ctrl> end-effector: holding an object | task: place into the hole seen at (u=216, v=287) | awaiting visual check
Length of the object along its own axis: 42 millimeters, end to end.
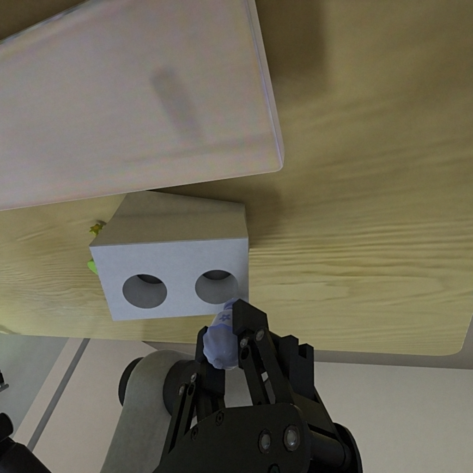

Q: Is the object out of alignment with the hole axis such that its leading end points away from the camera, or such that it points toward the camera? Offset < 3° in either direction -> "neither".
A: Away

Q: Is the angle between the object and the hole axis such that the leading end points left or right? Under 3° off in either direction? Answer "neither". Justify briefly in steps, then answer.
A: Leading end at [239, 312]
30 mm back along its center line: [224, 348]
If it were straight, that would be at [243, 354]
The difference has a component of 19.2 px left
At about 2.01 px/mm, that's 19.2 / 2.01 = 9.6 mm
Its back end leans asin(9.6 / 30) = 19° that way, so its leading end points right
Answer: Right

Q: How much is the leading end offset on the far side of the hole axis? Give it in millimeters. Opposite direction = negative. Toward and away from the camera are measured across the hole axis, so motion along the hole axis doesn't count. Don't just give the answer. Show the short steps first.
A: Leading end at [239, 312], hole at [216, 287]
Gap along the axis ≈ 11.7 mm
Pushed straight in, it lands at [238, 299]
Its miss has a component of 12.9 px away from the camera
Scale that way ≈ 1.26 px/mm
Offset = 12.9 / 1.26 = 10.2 mm
Answer: 10.2

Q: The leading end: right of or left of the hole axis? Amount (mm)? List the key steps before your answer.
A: Leading end at [239, 312], hole at [216, 287]
Gap along the axis ≈ 11.7 mm
Pushed straight in, it lands at [238, 299]
Its miss has a component of 20.5 px right
Scale that way ≈ 1.61 px/mm
Offset = 20.5 / 1.61 = 12.7 mm
Answer: 12.7 mm right
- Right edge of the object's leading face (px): [255, 314]
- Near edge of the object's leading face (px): [239, 298]
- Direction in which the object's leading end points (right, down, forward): [0.26, -0.35, 0.90]
